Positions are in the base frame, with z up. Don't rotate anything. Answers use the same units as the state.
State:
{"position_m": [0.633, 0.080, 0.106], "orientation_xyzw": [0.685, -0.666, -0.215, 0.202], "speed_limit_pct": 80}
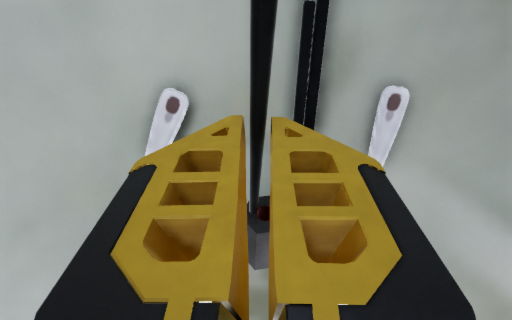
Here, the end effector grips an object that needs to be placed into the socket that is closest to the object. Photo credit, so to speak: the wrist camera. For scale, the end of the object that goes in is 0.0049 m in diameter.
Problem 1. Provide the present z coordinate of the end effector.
0.106
